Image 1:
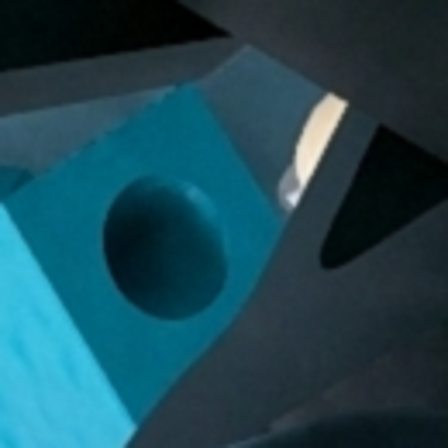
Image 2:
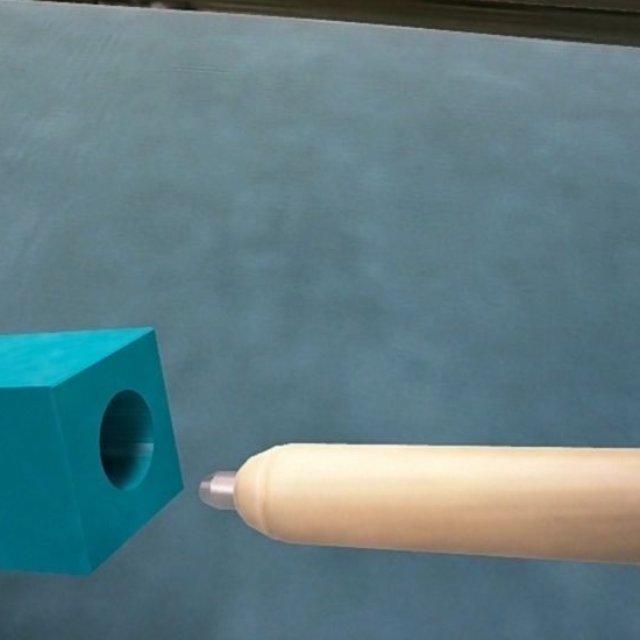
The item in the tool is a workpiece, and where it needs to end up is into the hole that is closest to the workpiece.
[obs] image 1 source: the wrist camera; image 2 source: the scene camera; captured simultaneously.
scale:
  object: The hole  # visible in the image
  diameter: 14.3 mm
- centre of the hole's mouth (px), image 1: [168, 245]
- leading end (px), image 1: [290, 196]
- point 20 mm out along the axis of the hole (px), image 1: [277, 178]
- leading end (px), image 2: [203, 489]
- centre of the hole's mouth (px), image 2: [127, 439]
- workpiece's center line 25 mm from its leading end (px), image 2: [377, 496]
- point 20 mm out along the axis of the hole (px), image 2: [253, 440]
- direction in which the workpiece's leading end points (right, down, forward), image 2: [-0.90, 0.06, 0.44]
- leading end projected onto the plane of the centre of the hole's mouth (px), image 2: [126, 487]
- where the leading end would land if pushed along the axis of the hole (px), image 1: [223, 235]
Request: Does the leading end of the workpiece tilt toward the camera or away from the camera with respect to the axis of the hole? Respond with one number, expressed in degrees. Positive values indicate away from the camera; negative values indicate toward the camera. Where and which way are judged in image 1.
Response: -1
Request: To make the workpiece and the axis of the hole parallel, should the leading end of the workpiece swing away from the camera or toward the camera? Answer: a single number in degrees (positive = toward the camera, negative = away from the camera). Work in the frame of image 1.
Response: -1
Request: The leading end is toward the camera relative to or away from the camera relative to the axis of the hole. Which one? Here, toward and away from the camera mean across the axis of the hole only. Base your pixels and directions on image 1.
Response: away
